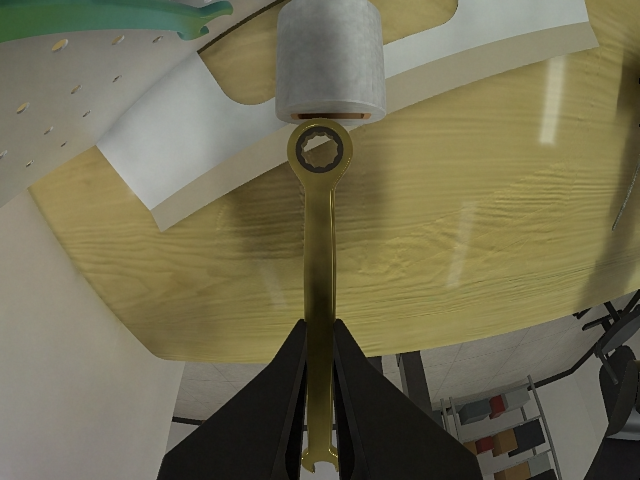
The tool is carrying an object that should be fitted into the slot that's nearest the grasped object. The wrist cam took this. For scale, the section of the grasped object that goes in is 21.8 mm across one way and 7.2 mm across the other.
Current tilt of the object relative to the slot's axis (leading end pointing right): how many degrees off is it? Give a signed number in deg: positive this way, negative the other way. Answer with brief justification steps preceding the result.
Leading end at (320, 119)
50 mm back along its center line: (319, 266)
If it were straight, that would be at (321, 265)
The difference has a component of 1.4 px left
At about 2.9 px/mm, that's 1.4 / 2.9 = 0.5 mm
Its rear end leans asin(0.5 / 50) = 1° that way, so its leading end points right
So: +1
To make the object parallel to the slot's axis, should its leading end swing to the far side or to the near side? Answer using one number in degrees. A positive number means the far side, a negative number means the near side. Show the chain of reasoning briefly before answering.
If it were straight, the object would be seen about 77° from end-on
It's seen about 76° from end-on
Its rear end leans 77 - 76 = 1° to the near side, so its leading end points to the far side
So: -1
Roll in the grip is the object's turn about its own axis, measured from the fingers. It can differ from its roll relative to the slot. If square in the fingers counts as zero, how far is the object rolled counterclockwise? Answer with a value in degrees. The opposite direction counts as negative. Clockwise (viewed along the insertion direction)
+4
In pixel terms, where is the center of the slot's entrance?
(330, 116)
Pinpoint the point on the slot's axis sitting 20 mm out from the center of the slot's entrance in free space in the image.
(331, 173)
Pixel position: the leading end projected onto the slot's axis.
(330, 120)
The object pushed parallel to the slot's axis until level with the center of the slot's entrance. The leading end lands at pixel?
(320, 114)
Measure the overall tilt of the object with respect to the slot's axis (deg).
1°
